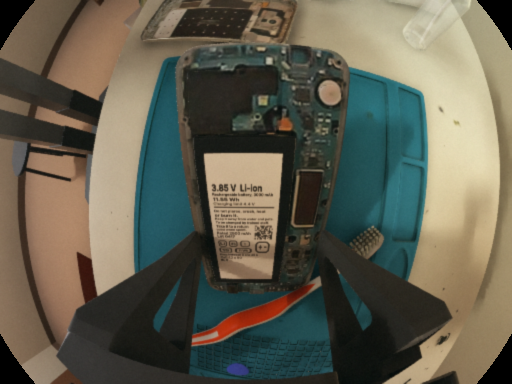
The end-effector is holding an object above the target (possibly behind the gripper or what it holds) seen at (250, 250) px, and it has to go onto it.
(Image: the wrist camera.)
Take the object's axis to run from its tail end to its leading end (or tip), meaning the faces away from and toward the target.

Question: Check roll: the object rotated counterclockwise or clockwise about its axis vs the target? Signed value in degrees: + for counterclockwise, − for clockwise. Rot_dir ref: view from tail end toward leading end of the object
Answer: 6
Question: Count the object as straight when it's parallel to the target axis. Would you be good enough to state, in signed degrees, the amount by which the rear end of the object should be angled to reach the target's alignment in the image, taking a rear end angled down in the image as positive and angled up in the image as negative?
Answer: -28°
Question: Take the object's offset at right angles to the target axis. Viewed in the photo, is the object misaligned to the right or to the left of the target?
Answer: Right
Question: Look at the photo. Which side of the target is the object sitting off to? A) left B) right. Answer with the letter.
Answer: B
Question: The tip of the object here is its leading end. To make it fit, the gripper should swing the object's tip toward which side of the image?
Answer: Right
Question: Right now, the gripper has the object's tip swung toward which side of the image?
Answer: Left
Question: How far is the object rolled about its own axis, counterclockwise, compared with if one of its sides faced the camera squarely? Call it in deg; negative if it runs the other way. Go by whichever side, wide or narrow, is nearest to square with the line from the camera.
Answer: -4
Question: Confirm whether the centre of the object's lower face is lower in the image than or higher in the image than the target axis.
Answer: higher
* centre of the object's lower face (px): (261, 205)
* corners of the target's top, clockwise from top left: (168, 62), (385, 83), (322, 381), (149, 350)
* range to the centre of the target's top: 14.1 cm
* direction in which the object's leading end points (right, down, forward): [-0.01, -0.48, 0.87]
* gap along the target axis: 37.0 mm
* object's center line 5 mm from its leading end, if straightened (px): (260, 206)
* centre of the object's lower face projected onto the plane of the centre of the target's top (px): (264, 200)
